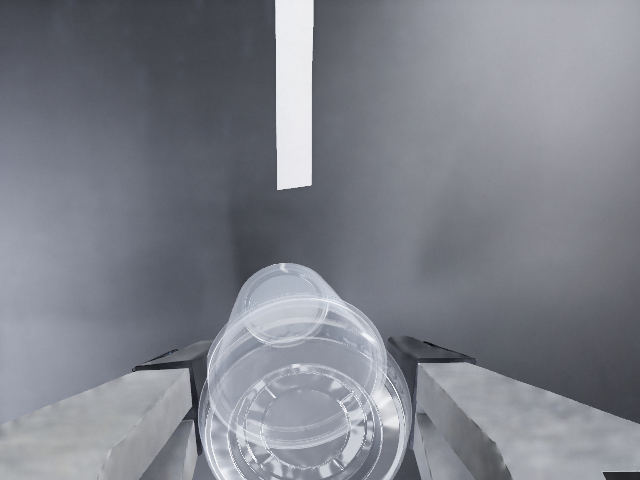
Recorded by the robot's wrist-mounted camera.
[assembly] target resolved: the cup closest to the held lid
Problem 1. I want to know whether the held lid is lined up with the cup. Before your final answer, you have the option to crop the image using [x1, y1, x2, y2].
[90, 100, 470, 480]
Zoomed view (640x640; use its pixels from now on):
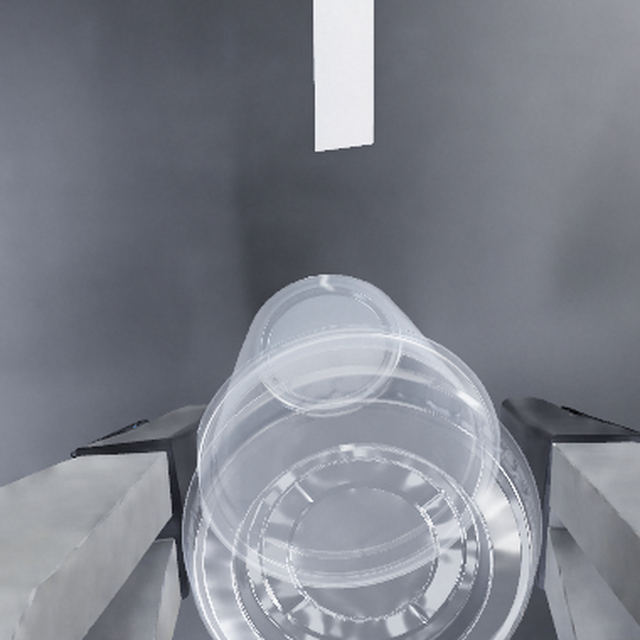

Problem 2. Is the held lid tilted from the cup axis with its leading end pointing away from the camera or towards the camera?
away

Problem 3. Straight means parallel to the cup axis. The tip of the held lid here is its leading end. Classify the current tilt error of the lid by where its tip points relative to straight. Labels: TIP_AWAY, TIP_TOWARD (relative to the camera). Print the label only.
TIP_AWAY

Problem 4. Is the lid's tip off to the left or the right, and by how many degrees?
The right, 5°

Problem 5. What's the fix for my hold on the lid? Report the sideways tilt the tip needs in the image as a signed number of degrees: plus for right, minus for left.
-5°

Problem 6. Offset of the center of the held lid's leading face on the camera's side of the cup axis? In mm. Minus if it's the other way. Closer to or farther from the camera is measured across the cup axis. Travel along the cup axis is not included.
-2.5

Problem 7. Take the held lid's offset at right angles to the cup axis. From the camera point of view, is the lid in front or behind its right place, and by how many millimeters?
Behind, 2.5 mm

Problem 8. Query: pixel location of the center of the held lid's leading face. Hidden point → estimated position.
(362, 535)

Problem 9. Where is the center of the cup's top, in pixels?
(350, 467)

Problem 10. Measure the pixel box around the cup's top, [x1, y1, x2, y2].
[190, 328, 502, 592]

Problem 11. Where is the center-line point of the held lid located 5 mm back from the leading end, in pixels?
(363, 555)

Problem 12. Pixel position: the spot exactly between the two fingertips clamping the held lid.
(359, 418)

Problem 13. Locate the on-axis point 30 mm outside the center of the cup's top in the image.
(378, 620)

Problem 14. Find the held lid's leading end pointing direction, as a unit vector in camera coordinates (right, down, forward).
[-0.03, -0.21, 0.98]

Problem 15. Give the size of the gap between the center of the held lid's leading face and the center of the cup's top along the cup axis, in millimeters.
11.8

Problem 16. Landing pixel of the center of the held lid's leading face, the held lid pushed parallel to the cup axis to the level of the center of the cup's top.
(352, 482)

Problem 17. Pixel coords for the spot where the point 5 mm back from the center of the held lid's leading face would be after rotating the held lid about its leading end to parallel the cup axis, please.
(367, 561)

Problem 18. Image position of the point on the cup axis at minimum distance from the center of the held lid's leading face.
(360, 520)

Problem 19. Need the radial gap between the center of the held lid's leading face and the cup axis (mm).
2.5
